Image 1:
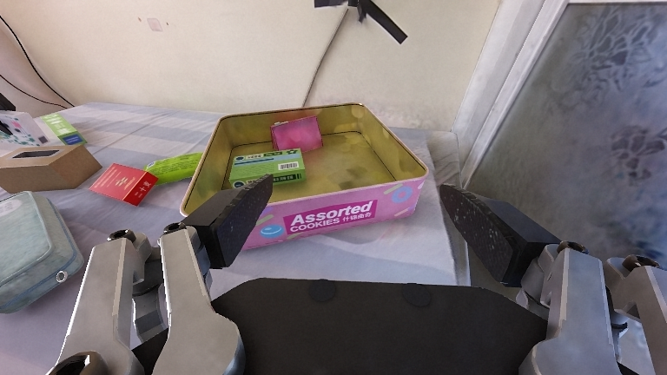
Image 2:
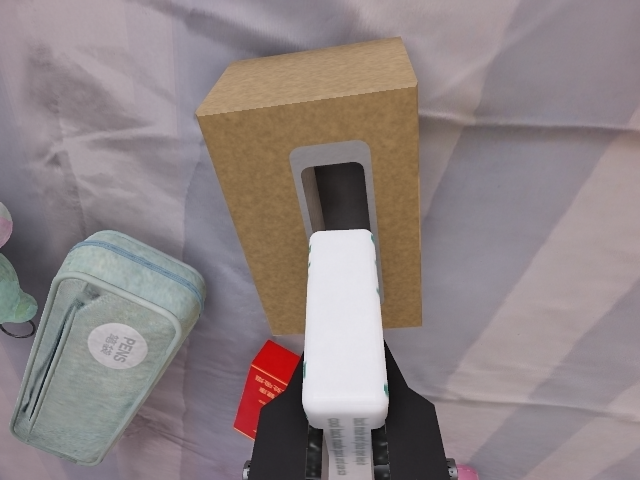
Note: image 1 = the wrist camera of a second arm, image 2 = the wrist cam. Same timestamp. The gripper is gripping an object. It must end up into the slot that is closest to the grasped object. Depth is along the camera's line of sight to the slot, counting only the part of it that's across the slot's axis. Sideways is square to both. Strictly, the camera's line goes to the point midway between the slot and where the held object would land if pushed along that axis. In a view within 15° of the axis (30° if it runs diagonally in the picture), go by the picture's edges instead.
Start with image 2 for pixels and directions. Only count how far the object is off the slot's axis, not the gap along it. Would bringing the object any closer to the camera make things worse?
No

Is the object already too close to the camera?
No
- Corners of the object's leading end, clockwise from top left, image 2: (310, 228), (371, 225), (370, 331), (325, 332)
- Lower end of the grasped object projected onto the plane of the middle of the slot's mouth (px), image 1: (39, 153)
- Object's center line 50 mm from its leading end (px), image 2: (349, 451)

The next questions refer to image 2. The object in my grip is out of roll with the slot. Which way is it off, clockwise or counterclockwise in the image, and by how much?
Clockwise, by 5°.

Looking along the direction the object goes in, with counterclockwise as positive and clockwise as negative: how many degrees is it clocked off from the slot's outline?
-5°
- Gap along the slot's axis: 20.6 mm

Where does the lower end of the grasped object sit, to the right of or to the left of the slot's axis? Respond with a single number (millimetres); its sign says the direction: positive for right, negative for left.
1.1

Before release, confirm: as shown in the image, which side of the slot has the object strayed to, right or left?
Right
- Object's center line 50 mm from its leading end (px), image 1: (0, 112)
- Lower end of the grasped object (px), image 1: (27, 142)

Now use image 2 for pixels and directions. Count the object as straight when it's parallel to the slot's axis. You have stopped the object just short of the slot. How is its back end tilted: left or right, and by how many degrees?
Right, 2°

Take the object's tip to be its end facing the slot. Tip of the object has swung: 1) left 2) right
1
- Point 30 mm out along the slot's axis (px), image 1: (18, 137)

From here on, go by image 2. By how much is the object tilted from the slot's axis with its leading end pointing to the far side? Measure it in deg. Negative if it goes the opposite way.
-9

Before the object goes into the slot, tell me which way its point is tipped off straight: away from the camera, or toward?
Toward
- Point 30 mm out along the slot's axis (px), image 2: (341, 299)
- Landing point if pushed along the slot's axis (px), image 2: (345, 246)

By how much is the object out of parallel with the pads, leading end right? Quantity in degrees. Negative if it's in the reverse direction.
0
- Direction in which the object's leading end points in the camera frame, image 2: [0.02, -0.73, 0.68]
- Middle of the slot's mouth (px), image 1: (36, 154)
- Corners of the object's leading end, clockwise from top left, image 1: (1, 143), (13, 138), (52, 142), (41, 147)
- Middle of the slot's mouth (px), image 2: (342, 238)
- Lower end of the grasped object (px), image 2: (345, 287)
